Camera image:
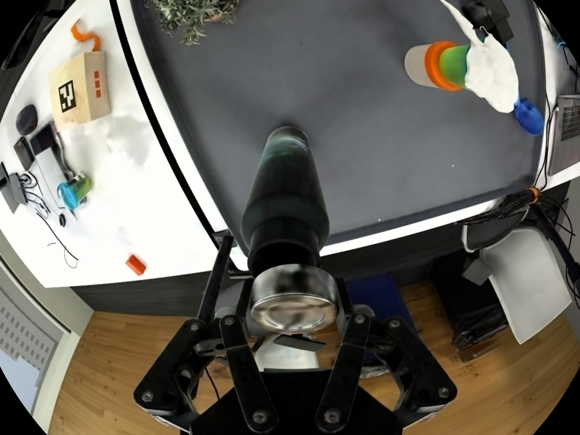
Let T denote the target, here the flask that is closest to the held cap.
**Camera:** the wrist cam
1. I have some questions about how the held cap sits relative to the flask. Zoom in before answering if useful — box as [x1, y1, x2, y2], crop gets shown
[200, 200, 350, 350]
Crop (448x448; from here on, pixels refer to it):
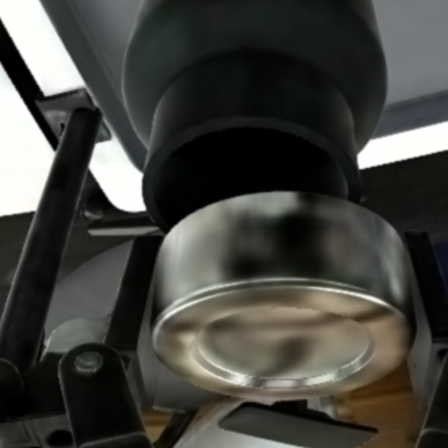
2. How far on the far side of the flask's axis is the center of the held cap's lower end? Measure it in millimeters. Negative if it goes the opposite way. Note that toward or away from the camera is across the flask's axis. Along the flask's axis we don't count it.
15.5
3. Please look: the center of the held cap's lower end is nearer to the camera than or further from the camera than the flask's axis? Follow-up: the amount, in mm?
Further, 15.5 mm
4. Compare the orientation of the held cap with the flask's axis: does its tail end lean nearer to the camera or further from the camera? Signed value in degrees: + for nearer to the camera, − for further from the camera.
-3
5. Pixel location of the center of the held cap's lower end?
(282, 268)
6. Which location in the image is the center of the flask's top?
(251, 200)
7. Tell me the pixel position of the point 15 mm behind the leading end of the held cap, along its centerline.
(282, 325)
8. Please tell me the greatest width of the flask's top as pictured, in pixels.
221 px
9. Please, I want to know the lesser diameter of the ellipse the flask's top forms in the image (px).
148 px
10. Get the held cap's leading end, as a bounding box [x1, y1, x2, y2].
[158, 189, 405, 326]
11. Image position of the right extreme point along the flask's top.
(361, 199)
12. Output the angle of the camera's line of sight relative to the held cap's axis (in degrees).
56°
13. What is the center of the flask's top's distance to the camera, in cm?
14.9 cm
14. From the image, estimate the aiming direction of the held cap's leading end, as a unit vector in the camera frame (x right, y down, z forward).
[0.00, -0.62, 0.79]
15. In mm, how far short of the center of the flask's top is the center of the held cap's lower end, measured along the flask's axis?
7.4 mm
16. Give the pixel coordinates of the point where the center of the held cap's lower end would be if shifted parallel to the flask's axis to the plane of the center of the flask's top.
(281, 243)
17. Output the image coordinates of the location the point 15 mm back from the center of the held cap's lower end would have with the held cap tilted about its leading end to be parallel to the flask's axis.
(282, 323)
